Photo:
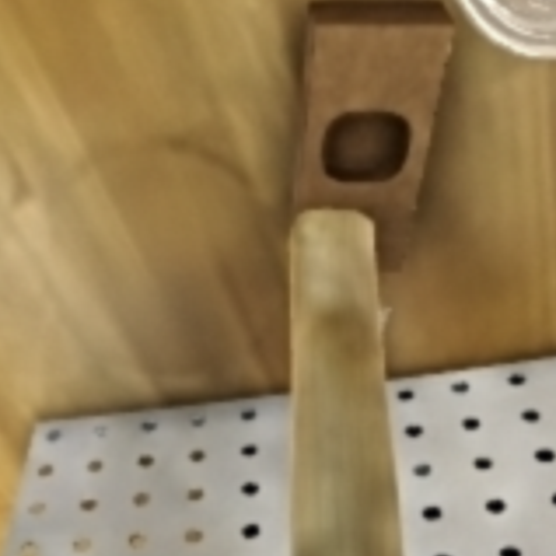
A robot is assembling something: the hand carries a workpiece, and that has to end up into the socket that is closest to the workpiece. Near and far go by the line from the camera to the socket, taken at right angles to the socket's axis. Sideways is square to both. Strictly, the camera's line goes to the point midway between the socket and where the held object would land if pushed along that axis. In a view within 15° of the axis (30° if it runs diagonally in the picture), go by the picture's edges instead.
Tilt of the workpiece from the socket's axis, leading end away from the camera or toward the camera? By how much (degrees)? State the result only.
9° toward
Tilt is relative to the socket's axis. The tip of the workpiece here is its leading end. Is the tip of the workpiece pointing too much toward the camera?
Yes
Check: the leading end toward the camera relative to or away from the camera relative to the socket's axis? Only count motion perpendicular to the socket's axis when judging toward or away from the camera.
away
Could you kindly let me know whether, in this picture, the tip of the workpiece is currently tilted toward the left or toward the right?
The tip is tilted toward the right.
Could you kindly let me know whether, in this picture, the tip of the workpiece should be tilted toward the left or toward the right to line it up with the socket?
The tip should be tilted toward the left.
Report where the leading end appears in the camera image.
(330, 234)
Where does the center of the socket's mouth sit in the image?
(365, 148)
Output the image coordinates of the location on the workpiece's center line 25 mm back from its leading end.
(332, 285)
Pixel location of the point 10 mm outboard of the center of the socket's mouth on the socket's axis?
(368, 160)
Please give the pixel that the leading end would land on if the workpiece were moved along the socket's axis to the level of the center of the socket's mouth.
(323, 191)
